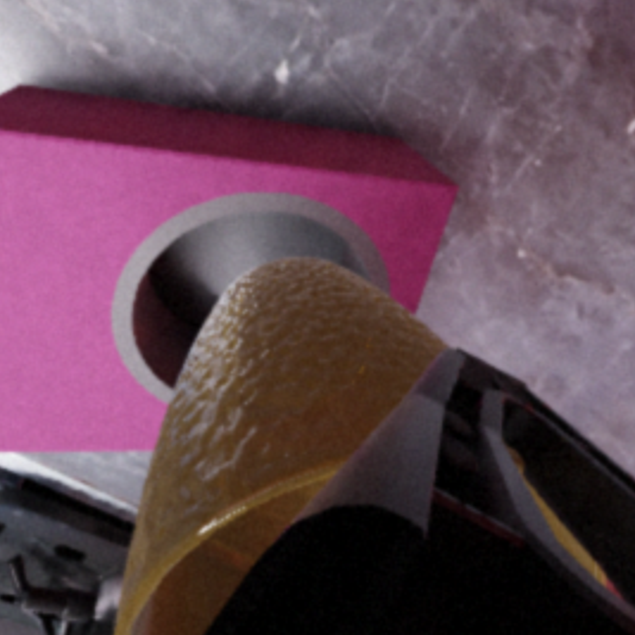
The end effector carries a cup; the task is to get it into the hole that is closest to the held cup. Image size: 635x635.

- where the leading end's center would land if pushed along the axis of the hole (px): x=292, y=325

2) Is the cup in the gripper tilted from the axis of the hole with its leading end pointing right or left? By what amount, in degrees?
0°

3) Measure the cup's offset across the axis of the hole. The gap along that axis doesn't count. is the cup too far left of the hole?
no

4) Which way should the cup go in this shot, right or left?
It should go left.
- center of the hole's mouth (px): x=257, y=319
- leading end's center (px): x=293, y=331
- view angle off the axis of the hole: 38°
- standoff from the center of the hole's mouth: 3 mm

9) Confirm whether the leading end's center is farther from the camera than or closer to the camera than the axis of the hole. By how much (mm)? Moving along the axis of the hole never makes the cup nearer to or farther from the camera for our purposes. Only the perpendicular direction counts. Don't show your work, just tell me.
farther, 5 mm

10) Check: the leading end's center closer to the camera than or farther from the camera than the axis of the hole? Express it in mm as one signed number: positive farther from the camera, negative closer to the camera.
5

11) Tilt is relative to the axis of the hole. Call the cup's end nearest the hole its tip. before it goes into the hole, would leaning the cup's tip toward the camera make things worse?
no
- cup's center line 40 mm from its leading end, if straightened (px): x=323, y=447
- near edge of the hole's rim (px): x=233, y=213
